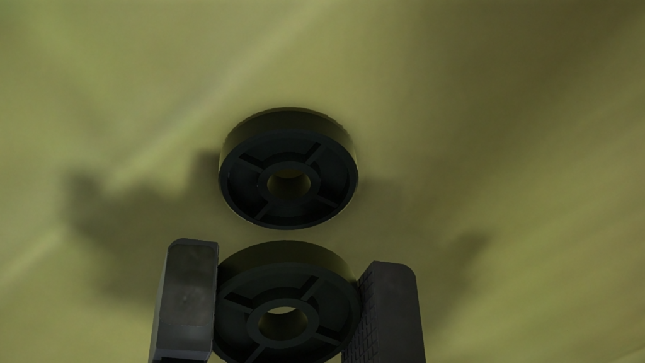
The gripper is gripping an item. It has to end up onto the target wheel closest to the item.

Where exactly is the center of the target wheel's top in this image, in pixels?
(288, 184)
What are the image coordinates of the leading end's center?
(280, 297)
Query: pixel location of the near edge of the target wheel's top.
(287, 129)
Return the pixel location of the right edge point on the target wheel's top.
(359, 182)
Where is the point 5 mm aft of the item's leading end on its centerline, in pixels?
(282, 318)
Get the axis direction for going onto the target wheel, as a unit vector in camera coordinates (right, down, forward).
[-0.06, -0.69, 0.72]
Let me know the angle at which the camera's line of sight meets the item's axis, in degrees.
46
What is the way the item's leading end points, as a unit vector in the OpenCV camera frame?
[-0.12, -0.59, 0.80]
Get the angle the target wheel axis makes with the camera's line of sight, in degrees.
44
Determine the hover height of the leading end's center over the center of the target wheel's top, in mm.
22.1
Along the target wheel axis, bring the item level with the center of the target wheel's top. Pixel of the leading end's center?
(278, 205)
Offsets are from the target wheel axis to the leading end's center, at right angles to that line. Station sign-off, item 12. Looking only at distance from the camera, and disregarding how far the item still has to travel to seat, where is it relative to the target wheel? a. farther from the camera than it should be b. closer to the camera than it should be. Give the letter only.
a
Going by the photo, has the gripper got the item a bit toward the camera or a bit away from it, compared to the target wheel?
A bit away from the camera, 5.5 mm.
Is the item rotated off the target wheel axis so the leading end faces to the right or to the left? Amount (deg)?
3° left
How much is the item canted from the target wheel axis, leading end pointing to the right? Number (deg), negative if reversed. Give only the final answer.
-3
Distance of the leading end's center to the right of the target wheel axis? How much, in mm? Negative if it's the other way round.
-2.1
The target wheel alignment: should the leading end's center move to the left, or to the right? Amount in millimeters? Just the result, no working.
2.1 mm right
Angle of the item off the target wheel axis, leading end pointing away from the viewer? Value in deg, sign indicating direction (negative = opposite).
+8
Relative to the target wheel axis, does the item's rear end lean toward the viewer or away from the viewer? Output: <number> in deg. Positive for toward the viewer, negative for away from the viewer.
+8
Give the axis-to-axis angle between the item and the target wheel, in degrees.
8
